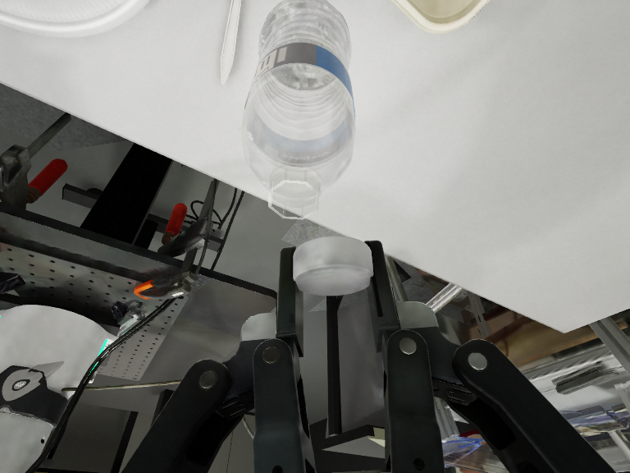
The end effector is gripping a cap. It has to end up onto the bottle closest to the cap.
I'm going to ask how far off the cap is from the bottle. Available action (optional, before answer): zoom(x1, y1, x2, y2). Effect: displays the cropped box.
zoom(200, 120, 410, 330)
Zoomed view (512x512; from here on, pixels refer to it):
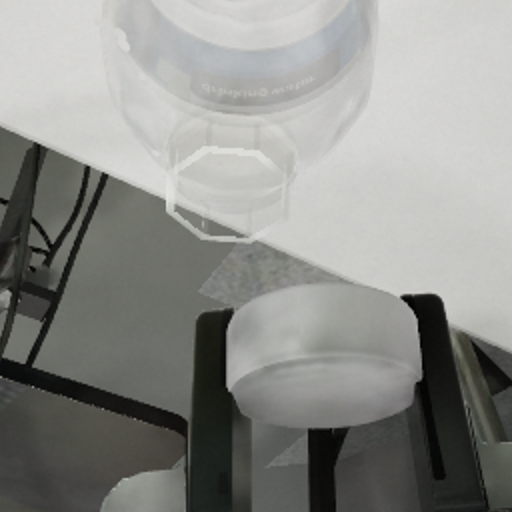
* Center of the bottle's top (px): [230, 197]
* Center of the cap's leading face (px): [321, 325]
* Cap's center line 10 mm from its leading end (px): [324, 385]
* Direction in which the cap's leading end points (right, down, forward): [-0.03, -0.87, 0.49]
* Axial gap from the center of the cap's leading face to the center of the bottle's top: 29 mm
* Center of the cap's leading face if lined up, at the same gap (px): [220, 322]
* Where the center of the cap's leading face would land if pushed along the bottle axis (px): [317, 200]
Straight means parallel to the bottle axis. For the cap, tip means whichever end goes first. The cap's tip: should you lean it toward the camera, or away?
away
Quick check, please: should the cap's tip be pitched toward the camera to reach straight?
No
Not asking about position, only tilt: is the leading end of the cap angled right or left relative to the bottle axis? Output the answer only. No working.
Left
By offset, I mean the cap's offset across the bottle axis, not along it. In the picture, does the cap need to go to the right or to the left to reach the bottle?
It needs to go to the left.
